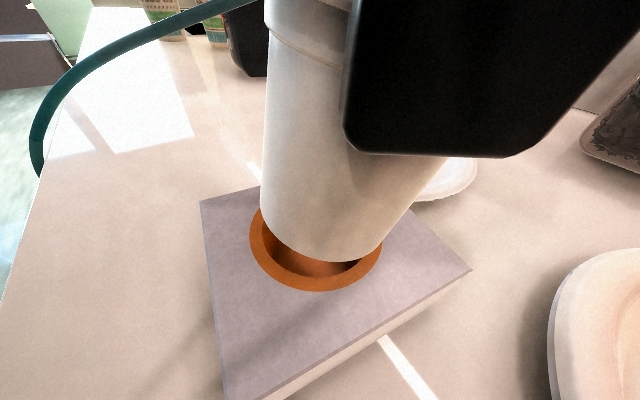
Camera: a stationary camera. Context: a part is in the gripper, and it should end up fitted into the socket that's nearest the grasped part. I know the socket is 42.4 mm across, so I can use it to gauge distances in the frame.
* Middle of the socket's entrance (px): (316,225)
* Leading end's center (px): (324,205)
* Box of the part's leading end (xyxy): [259, 166, 383, 264]
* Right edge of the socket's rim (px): (370,230)
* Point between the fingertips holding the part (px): (382,91)
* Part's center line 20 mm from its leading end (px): (346,149)
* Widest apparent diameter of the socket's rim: 109 px
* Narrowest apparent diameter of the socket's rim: 87 px
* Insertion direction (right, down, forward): [-0.05, 0.71, 0.70]
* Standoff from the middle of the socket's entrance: 19.6 mm
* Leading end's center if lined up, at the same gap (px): (319,188)
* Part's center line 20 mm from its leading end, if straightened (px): (330,147)
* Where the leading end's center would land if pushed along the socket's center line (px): (321,242)
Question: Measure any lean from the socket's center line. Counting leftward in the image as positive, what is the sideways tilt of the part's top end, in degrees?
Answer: -11°
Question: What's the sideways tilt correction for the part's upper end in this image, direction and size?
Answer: Left, 11°
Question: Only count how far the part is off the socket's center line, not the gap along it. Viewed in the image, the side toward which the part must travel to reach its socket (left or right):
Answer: Left
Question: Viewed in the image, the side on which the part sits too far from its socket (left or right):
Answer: Right
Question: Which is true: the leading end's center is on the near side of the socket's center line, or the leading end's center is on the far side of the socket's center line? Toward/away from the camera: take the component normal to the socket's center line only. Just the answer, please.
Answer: Near side
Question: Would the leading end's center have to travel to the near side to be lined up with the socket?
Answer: No
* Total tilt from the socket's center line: 11°
